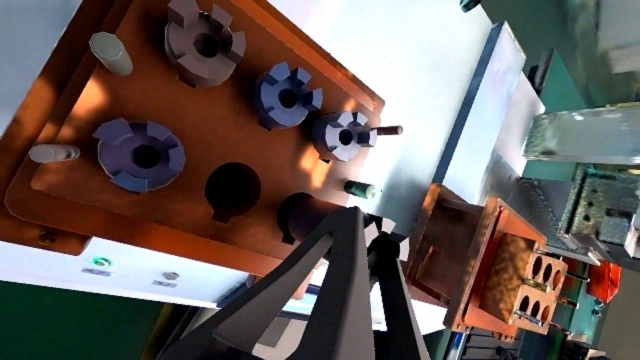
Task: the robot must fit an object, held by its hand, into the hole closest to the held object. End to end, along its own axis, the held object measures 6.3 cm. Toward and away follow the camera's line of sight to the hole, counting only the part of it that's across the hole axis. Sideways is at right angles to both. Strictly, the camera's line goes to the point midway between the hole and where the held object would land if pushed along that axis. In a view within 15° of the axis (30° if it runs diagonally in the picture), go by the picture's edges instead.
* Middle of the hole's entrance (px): [298, 218]
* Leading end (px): [309, 220]
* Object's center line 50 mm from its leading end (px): [362, 244]
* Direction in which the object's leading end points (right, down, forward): [-0.50, -0.08, 0.86]
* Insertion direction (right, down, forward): [-0.49, -0.12, 0.86]
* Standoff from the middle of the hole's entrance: 6.6 mm
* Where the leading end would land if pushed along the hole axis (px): [304, 217]
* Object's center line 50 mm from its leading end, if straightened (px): [361, 249]
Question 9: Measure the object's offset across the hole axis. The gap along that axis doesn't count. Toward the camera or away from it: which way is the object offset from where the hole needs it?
Away
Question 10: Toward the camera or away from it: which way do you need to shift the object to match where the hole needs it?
Toward
